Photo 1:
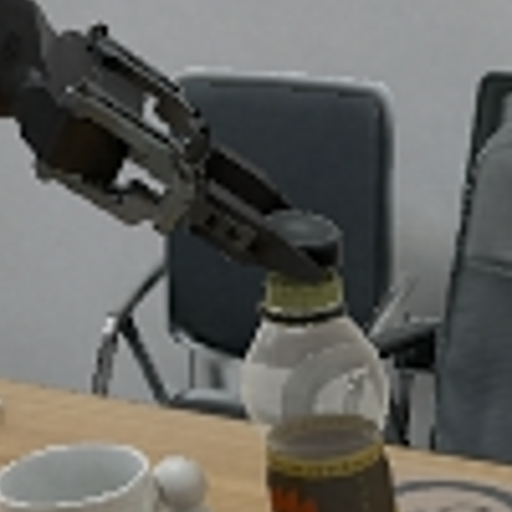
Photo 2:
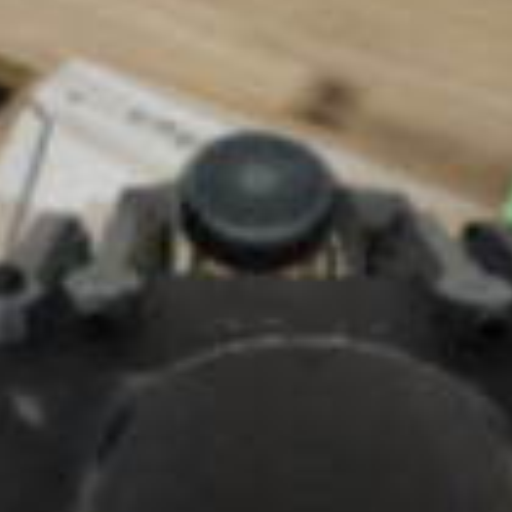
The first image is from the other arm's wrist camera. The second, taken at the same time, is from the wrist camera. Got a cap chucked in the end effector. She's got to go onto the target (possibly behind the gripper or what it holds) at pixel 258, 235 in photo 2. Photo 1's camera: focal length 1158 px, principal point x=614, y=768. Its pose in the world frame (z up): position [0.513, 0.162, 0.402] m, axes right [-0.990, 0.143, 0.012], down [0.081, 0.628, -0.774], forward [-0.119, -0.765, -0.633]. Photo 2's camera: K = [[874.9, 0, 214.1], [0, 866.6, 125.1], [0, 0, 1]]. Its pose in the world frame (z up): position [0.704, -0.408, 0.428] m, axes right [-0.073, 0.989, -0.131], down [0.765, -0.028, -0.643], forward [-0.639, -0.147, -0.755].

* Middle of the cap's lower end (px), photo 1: x=299, y=255
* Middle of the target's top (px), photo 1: x=302, y=277
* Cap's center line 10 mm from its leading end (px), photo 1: x=298, y=233
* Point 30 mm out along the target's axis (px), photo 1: x=291, y=209
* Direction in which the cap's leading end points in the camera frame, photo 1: [-0.15, 0.69, 0.71]
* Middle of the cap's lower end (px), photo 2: x=256, y=213
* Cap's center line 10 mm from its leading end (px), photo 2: x=257, y=187
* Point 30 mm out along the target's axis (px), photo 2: x=247, y=167
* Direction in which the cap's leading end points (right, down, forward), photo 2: [0.00, 0.73, 0.68]
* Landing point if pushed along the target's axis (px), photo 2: x=259, y=234
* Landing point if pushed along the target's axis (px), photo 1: x=302, y=277
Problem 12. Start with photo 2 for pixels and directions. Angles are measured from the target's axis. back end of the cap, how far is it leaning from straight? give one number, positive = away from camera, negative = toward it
+6°
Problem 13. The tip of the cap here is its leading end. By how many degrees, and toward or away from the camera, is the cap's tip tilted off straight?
6 degrees, toward the camera.
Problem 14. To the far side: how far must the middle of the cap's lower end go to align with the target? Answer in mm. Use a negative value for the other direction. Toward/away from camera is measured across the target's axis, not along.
0
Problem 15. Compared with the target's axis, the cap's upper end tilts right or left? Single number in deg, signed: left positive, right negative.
-8
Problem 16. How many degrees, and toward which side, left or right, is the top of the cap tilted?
8 degrees, right
